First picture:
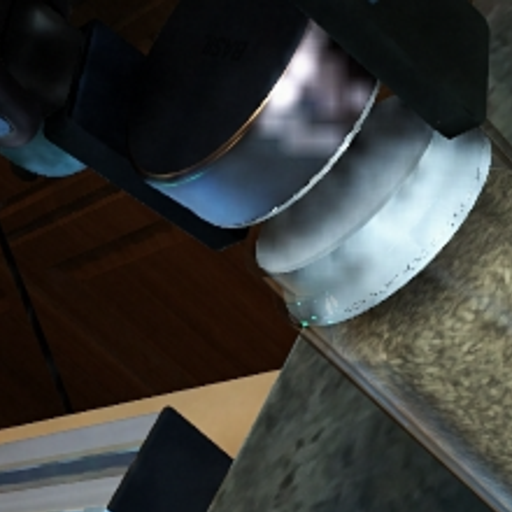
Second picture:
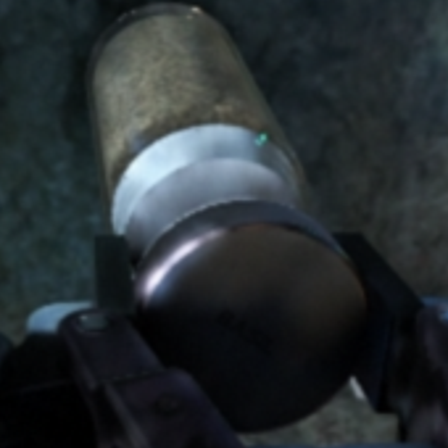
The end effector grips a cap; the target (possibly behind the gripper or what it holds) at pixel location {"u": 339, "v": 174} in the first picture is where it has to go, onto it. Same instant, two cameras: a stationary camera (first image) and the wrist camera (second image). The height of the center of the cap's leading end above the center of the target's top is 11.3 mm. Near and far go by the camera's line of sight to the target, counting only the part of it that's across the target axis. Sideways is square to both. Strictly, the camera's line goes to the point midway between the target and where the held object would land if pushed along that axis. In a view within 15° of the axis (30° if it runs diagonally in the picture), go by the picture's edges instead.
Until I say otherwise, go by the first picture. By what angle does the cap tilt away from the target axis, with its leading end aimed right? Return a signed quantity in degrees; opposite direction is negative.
9.5
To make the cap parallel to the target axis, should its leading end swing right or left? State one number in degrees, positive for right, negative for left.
-9.5
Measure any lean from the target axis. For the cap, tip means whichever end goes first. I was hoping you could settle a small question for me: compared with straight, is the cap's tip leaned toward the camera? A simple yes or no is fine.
No
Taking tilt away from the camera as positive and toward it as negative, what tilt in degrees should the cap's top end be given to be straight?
+11.9°
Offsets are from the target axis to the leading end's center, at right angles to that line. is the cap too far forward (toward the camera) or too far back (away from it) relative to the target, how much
too far back, 8.3 mm
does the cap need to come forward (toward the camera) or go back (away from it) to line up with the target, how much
forward, 8.3 mm
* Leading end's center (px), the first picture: (288,99)
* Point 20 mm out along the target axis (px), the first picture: (247,80)
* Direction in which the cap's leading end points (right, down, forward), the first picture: [0.68, 0.39, 0.62]
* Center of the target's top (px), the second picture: (215,238)
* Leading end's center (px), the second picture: (238,303)
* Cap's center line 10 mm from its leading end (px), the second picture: (250,326)
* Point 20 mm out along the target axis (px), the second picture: (235,302)
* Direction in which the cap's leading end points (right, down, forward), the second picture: [-0.07, -0.35, 0.93]
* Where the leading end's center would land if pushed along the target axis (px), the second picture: (227,268)
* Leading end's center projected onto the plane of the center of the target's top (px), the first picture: (337,150)
